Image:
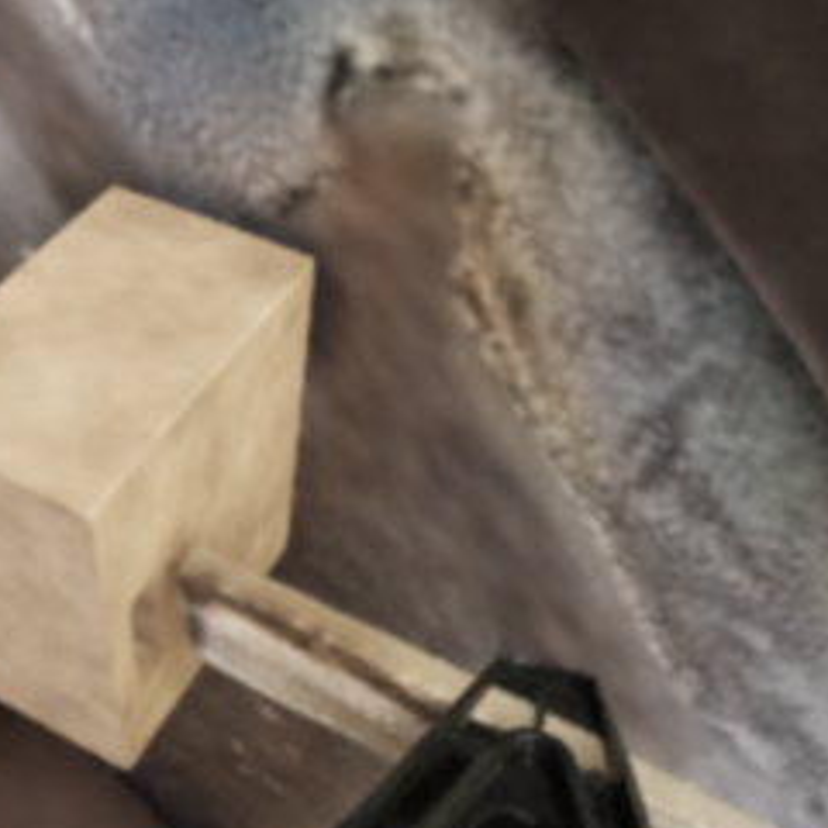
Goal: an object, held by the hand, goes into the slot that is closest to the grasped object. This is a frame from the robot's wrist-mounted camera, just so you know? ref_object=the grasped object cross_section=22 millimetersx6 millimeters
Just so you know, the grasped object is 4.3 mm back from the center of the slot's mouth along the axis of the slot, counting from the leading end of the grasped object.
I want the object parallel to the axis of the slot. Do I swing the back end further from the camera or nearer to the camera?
Further
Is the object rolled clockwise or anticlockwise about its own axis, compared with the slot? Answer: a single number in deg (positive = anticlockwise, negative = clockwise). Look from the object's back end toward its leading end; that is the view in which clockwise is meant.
1
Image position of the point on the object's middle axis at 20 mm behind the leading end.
(319,666)
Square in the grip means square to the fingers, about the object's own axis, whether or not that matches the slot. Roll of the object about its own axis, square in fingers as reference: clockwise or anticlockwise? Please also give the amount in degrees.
6 degrees anticlockwise
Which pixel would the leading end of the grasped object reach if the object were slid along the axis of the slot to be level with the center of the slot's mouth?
(169,591)
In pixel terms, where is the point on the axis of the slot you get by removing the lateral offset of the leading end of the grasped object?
(172,648)
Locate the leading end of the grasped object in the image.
(195,605)
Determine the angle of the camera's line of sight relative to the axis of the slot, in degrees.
71
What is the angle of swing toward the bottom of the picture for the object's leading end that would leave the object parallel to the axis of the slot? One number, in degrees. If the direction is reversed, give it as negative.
0
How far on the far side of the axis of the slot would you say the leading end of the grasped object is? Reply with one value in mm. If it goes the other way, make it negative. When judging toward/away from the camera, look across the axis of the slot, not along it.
0.2
